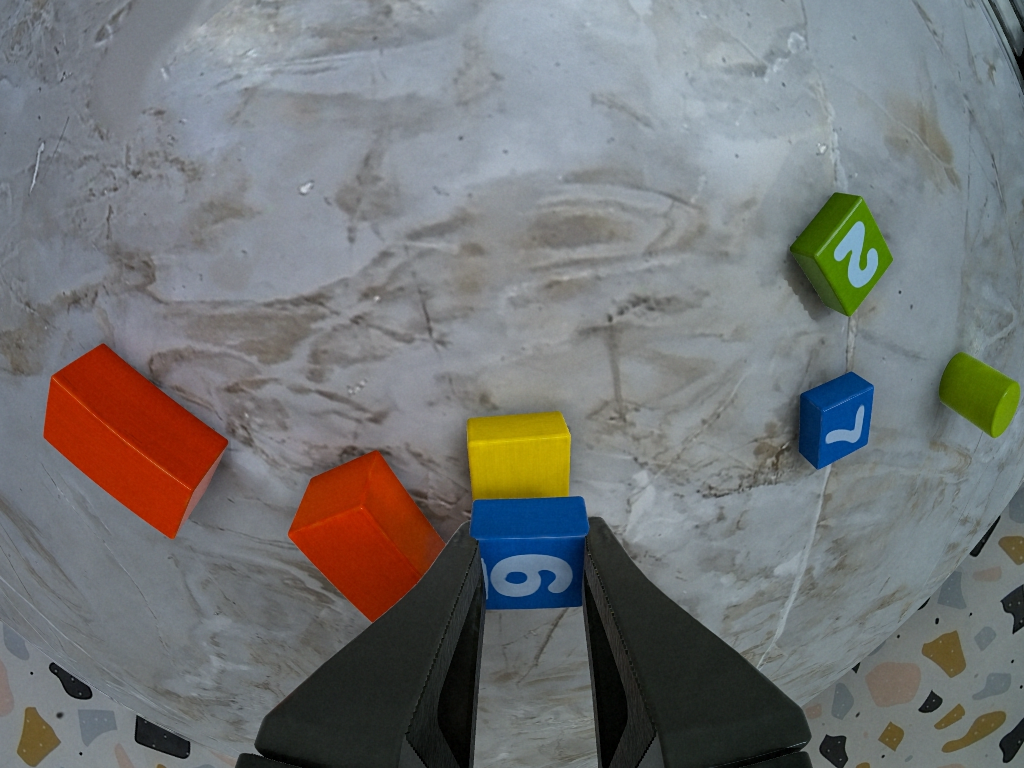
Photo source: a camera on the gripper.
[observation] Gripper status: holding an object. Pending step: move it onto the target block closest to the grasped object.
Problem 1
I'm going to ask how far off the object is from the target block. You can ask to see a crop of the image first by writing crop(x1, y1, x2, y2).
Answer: crop(370, 360, 620, 610)
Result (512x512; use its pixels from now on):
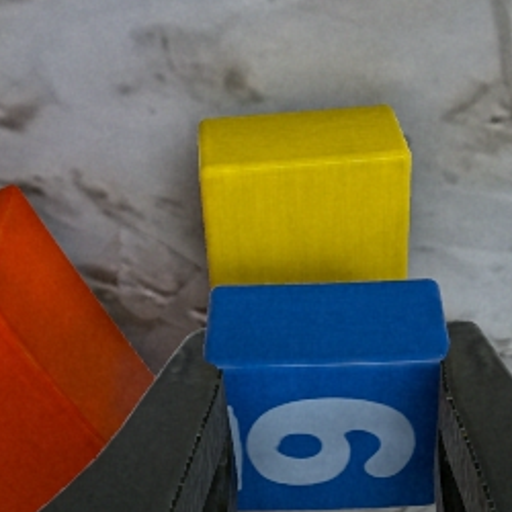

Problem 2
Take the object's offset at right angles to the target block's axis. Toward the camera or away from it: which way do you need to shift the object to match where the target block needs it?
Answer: Toward
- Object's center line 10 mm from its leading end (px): (328, 415)

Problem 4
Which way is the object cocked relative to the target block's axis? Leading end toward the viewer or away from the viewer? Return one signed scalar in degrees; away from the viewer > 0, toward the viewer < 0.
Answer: 0
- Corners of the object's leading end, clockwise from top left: (209, 280), (438, 273), (428, 424), (227, 431)

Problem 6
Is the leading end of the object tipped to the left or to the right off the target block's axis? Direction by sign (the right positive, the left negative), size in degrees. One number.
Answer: +6

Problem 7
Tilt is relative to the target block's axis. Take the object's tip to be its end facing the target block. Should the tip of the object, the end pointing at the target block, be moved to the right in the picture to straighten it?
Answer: No
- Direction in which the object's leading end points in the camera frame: [0.01, -0.44, 0.90]
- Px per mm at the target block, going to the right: 7.1
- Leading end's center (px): (326, 359)
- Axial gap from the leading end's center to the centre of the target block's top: 16.5 mm
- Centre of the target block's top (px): (309, 248)
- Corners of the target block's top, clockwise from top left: (198, 171), (413, 153), (407, 314), (215, 332)
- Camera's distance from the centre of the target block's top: 13.5 cm
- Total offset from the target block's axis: 6.0 mm
